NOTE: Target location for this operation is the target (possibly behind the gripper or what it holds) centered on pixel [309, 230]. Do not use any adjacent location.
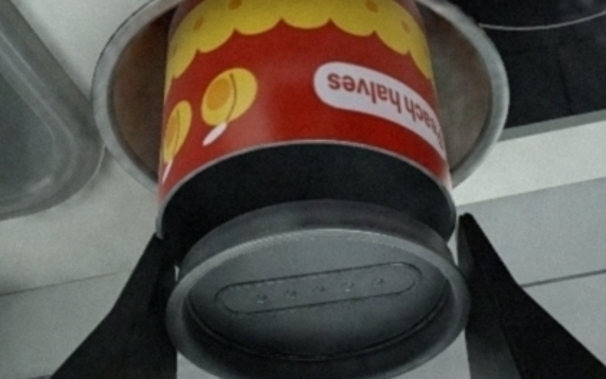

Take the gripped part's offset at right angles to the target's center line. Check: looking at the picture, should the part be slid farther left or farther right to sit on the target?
Farther left
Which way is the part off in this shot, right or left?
It's off to the right.
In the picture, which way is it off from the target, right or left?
right
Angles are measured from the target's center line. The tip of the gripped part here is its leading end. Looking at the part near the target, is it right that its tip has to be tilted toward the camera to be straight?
Yes
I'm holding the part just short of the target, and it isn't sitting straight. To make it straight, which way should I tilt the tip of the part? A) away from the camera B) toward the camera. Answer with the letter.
B
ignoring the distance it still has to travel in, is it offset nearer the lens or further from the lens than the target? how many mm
further from the lens, 8 mm
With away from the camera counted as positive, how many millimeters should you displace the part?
-8 mm
